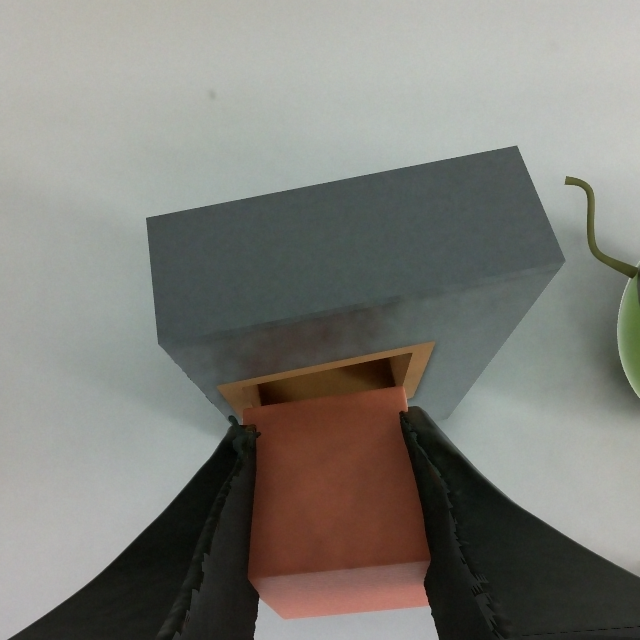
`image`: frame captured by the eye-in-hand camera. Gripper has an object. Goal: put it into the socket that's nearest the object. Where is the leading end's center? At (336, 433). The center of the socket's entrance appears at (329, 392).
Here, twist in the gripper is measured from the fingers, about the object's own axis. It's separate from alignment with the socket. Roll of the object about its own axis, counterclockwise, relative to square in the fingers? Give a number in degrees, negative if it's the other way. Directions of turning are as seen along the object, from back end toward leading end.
7
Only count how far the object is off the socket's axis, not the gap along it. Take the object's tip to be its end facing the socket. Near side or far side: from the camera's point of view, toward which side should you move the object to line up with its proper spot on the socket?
Near side
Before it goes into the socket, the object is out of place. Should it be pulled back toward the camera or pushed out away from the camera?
Pulled back
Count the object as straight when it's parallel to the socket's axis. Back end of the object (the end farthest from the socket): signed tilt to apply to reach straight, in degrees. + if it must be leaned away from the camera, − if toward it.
17°
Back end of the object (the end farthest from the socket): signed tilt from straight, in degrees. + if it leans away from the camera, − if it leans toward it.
-17°
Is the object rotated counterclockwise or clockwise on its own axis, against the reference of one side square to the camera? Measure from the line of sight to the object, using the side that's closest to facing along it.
counterclockwise
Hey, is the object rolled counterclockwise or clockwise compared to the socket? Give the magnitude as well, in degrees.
counterclockwise, 7 degrees
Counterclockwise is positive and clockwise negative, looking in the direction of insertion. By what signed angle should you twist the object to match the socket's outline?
-7°
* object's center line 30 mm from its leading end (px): (345, 569)
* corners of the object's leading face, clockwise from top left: (242, 407), (403, 383), (416, 455), (283, 473)
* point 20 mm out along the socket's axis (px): (348, 478)
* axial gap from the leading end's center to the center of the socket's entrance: 9.2 mm
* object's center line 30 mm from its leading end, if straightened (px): (366, 571)
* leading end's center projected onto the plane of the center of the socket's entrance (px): (328, 396)
